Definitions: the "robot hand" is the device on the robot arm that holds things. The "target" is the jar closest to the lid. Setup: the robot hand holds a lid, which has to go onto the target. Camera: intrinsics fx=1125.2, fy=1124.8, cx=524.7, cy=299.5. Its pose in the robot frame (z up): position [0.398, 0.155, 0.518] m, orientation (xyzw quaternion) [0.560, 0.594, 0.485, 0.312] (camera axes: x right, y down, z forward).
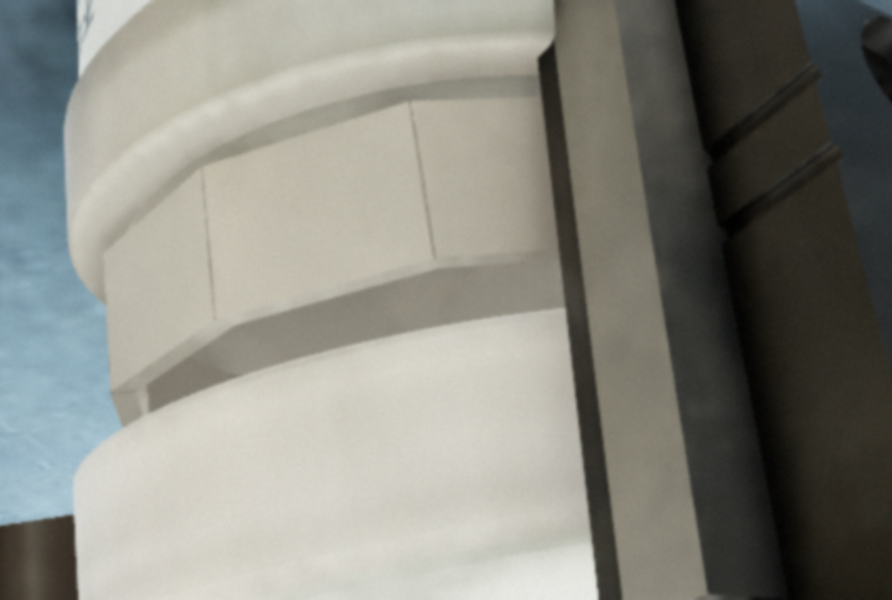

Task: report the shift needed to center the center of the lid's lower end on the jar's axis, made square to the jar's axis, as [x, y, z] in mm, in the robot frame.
[-2.4, -0.7, 0.0]
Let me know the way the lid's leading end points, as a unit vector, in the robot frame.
[-0.01, -0.01, -1.00]
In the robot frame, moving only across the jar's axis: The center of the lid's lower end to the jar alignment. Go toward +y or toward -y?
-y
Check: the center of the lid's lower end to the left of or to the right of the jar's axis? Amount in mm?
Right, 0.3 mm
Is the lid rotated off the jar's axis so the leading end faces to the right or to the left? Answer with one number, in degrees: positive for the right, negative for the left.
-0.4
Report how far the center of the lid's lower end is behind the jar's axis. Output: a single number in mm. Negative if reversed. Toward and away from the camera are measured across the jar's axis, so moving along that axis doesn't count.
2.4
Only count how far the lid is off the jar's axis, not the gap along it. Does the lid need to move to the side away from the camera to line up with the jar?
No
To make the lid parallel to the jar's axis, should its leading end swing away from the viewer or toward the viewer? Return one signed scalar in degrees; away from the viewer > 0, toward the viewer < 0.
0.8
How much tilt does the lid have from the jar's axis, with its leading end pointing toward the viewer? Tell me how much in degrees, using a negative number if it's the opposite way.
0.8
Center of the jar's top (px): (468, 386)
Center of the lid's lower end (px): (480, 437)
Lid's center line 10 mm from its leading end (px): (505, 583)
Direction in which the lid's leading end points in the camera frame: [-0.18, -0.93, 0.32]
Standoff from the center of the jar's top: 3.0 mm
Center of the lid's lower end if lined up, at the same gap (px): (475, 429)
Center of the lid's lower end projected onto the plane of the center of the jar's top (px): (473, 395)
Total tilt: 0.8°
